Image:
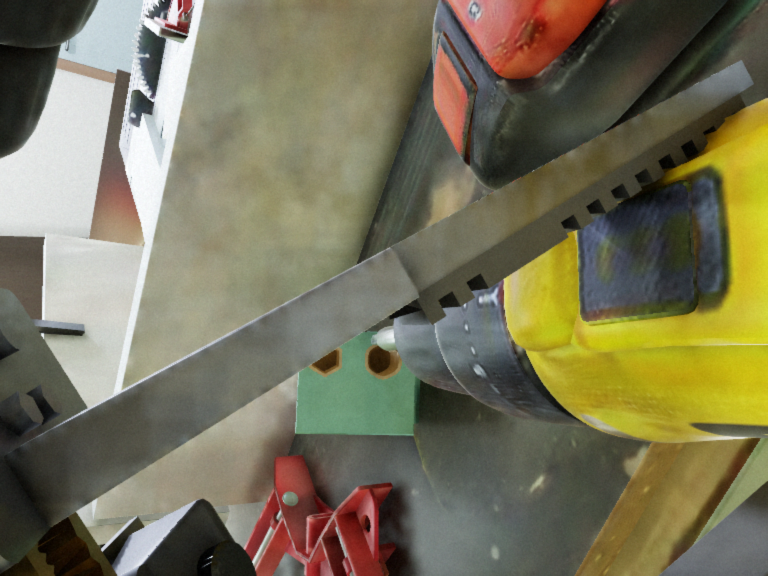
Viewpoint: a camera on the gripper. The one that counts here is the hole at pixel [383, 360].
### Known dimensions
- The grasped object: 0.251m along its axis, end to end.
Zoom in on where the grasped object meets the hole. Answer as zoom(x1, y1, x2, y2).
zoom(310, 290, 440, 420)
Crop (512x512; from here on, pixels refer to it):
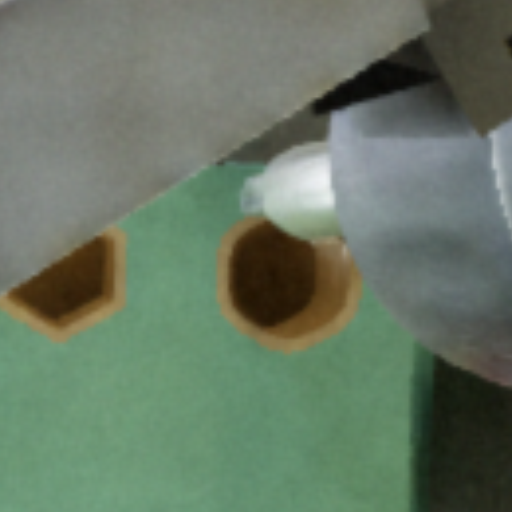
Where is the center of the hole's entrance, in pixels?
(289, 275)
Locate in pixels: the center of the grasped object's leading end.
(245, 200)
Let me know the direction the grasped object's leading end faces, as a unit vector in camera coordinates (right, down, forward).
[-0.35, 0.14, 0.93]
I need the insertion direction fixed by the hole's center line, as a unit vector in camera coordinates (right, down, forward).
[-0.12, 0.11, 0.99]
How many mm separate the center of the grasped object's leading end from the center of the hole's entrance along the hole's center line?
Hard to tell when looking along the axis: roughly 0 to 10 mm. A side view would settle it.
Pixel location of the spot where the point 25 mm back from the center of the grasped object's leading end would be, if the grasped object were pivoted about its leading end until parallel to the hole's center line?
(269, 196)
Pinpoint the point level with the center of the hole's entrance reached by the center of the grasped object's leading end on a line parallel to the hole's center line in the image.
(242, 200)
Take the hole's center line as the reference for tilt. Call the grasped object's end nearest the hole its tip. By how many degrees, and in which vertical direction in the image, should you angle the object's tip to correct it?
2° up
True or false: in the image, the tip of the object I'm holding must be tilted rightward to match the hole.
True
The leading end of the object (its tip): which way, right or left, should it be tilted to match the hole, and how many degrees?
Right, 13°
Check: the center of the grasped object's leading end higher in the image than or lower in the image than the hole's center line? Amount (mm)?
8.4 mm higher
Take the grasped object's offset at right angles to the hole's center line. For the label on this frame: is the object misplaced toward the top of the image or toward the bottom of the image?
Top
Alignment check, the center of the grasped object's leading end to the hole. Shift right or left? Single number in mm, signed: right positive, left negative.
5.3
